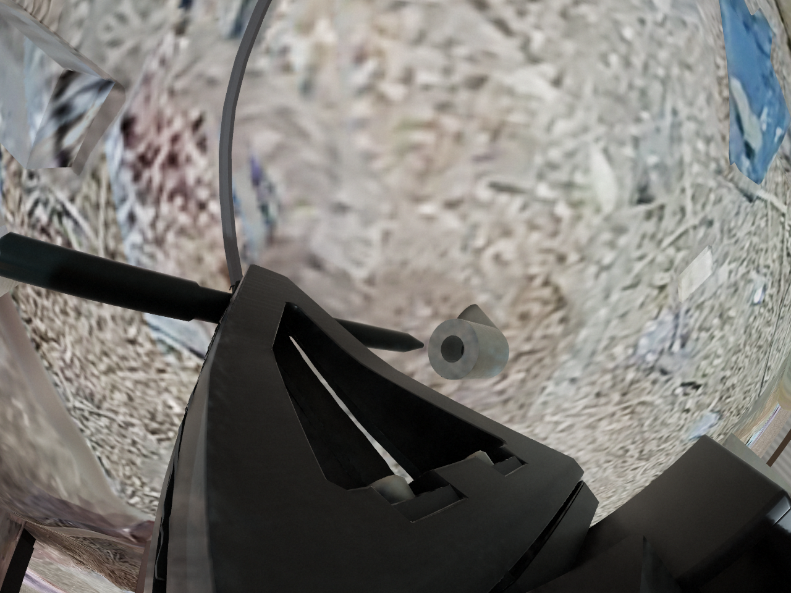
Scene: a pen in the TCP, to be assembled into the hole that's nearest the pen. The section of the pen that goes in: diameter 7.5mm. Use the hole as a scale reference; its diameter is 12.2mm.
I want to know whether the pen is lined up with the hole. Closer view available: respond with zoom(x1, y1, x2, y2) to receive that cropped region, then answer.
zoom(350, 270, 490, 410)
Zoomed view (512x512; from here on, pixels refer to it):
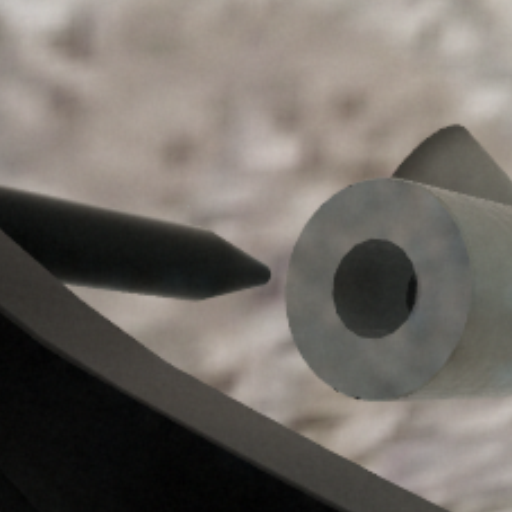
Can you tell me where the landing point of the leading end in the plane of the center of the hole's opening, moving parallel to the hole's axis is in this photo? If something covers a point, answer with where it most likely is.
[373, 288]
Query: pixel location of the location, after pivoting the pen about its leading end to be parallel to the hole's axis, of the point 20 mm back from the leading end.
[146, 260]
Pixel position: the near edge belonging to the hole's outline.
[417, 293]
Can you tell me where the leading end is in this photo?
[271, 276]
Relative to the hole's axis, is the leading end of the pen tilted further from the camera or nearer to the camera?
further
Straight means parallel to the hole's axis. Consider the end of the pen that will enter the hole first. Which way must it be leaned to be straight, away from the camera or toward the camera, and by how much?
Toward the camera, 4°
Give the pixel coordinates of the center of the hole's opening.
[373, 288]
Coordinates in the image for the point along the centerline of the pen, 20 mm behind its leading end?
[158, 257]
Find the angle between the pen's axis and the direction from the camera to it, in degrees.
34
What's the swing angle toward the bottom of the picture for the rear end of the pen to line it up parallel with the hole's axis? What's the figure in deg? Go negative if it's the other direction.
1
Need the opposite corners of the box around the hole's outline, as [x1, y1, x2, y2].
[332, 238, 416, 338]
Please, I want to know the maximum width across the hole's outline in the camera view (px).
101
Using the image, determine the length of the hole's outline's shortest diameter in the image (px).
84
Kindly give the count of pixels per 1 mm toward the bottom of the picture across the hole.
8.2
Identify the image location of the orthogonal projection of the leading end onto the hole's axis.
[272, 276]
